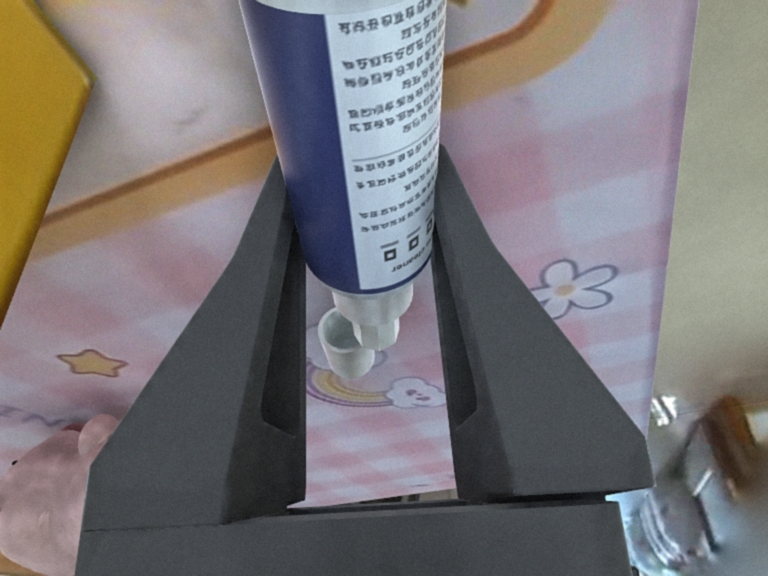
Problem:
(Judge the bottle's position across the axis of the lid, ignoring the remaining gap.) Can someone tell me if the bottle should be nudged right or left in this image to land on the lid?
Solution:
It should be nudged left.

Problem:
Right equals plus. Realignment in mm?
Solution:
-10 mm

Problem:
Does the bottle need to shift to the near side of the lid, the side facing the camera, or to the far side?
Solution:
far

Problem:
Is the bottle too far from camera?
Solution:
No

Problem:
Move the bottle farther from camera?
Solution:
Yes

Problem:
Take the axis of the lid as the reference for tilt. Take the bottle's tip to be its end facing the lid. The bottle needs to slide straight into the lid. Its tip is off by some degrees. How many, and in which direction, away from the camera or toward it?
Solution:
2 degrees, toward the camera.
